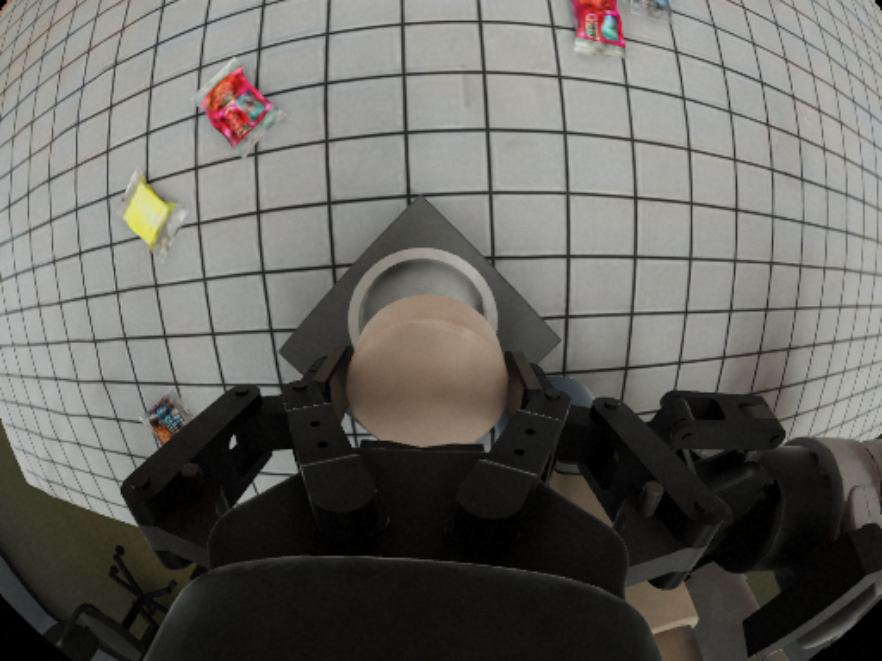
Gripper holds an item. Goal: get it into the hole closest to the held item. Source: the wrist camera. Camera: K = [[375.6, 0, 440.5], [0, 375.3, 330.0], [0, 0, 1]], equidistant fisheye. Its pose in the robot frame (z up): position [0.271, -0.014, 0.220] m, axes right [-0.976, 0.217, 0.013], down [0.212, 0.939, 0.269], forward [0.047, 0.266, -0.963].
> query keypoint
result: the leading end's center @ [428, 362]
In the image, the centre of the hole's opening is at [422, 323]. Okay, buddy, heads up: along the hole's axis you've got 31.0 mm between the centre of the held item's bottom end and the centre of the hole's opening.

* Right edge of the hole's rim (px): [486, 330]
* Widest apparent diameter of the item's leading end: 144 px
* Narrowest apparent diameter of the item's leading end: 123 px
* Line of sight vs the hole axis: 15°
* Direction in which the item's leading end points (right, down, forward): [0.00, -0.45, 0.89]
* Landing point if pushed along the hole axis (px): [429, 341]
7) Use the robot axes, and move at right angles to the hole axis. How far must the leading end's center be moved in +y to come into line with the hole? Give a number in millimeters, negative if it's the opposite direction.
-9.8
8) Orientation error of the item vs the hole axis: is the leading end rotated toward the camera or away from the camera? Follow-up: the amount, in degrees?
Toward, 11°
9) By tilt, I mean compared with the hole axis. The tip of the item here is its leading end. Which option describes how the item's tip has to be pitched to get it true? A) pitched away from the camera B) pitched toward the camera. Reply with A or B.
A
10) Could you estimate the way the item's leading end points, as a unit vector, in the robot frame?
[-0.05, -0.18, -0.98]
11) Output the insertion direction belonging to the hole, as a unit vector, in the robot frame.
[0.00, 0.00, -1.00]
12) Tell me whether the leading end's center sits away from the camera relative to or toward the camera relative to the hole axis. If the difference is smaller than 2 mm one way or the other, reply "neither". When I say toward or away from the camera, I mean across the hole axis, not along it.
Away
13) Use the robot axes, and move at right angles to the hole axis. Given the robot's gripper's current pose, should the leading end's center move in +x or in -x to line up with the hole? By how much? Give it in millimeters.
+x, 1.6 mm
